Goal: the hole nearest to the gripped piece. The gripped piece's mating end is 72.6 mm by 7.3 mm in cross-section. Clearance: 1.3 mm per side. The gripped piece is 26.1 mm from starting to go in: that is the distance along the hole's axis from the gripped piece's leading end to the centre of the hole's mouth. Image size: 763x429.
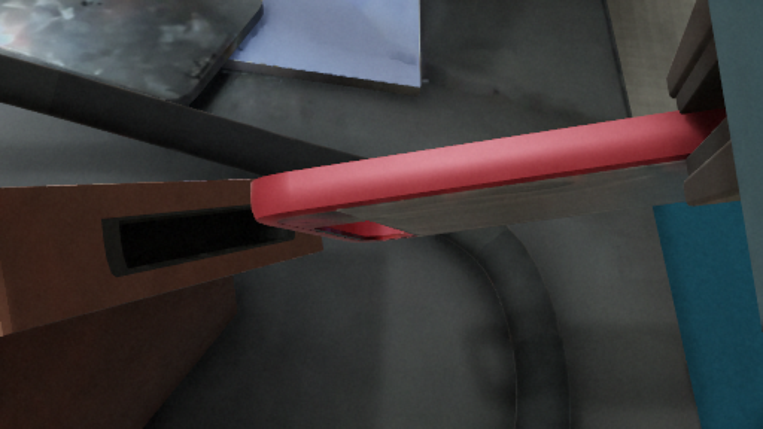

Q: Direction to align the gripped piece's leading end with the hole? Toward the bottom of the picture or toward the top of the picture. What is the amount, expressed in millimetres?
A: Up, 0.4 mm
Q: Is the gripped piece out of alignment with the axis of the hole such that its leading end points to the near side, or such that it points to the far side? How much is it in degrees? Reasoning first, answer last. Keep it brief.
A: If it were straight, the gripped piece would be seen about 67° from end-on
It's seen about 71° from end-on
Its back end leans 71 - 67 = 4° to the far side, so its leading end points to the near side
=> Near side, 4 deg
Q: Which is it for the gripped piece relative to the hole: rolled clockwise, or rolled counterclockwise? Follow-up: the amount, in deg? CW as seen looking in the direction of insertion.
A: Clockwise, 8 deg
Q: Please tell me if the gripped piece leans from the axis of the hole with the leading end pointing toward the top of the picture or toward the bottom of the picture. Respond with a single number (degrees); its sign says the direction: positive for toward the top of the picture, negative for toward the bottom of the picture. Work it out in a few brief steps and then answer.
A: Leading end at (306, 219)
50 mm back along its center line: (541, 186)
If it were straight, that would be at (539, 181)
The difference has a component of 5.3 px toward the bottom of the picture
At about 5.07 px/mm, that's 5.3 / 5.07 = 1.0 mm
Its back end leans asin(1.0 / 50) = 1° that way, so its leading end points toward the top of the picture
=> 1
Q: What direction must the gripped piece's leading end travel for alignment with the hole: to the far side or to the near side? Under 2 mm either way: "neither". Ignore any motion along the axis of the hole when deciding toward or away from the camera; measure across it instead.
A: Far side
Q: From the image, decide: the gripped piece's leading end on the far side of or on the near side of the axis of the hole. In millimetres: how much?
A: Near side, 8.9 mm
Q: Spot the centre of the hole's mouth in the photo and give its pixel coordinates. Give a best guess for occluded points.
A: (219, 231)
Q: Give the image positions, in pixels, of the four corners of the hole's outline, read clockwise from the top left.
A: (117, 220), (283, 203), (288, 238), (126, 271)
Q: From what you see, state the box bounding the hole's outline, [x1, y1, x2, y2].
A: [117, 203, 288, 271]
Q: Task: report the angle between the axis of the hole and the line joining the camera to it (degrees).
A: 61 deg
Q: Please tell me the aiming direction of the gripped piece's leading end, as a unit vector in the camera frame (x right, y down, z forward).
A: [-0.96, 0.13, 0.24]
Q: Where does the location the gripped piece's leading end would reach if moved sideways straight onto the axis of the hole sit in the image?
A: (321, 214)
